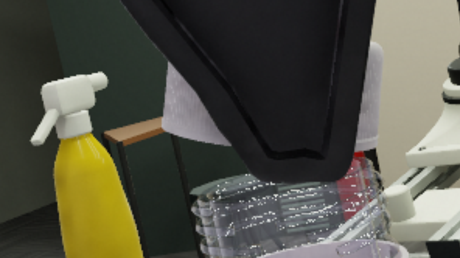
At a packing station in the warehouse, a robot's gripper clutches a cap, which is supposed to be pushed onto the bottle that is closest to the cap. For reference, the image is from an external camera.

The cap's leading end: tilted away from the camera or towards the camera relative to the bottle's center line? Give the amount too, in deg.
1° away
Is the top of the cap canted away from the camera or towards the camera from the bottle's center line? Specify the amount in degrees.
1° towards
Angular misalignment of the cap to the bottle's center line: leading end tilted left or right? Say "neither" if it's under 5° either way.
Left
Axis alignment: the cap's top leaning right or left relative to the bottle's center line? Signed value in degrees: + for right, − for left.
17
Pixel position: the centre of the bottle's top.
[280, 179]
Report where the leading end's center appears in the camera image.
[268, 134]
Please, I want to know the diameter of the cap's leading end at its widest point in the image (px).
217
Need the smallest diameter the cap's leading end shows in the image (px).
29
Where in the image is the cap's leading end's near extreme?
[271, 150]
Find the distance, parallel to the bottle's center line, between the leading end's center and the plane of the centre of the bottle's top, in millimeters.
6.6 mm
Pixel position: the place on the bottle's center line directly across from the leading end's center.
[270, 134]
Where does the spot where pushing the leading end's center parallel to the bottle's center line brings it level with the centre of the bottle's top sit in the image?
[278, 179]
